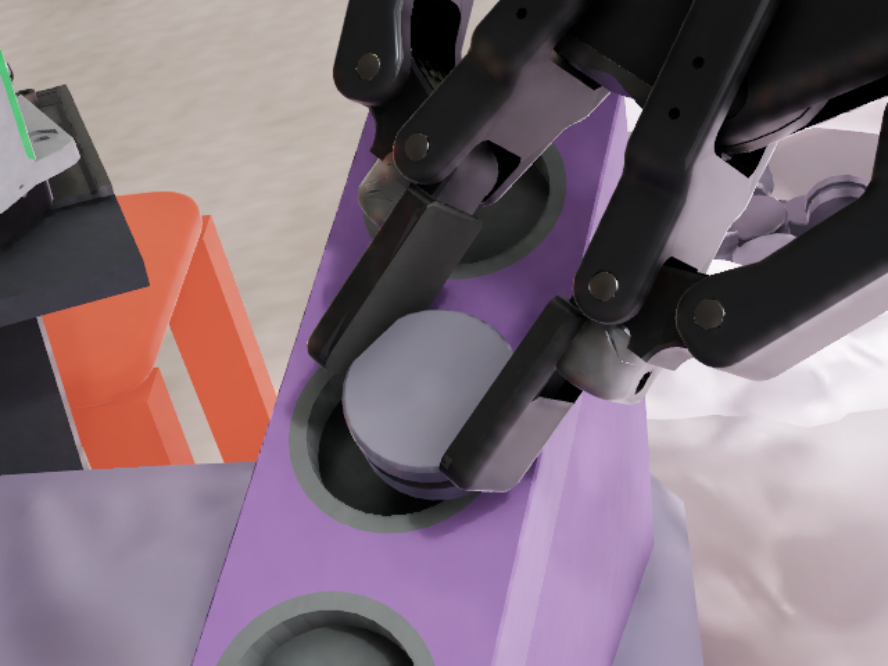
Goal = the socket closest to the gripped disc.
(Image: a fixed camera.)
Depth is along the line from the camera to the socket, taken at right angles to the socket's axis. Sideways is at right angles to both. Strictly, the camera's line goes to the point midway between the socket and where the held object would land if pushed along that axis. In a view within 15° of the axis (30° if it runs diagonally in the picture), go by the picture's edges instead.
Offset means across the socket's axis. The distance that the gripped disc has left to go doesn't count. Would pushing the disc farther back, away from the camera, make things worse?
No
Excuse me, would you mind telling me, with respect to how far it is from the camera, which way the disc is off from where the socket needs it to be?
Too near the camera
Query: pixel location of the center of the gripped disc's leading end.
(444, 422)
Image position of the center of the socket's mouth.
(398, 427)
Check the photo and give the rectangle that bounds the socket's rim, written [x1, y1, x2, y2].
[307, 344, 491, 515]
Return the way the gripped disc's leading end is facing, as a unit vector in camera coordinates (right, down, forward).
[0.16, 0.47, 0.87]
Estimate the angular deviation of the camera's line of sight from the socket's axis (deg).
28
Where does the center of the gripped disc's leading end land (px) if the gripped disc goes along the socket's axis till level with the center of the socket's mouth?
(445, 426)
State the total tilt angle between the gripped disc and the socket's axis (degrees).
1
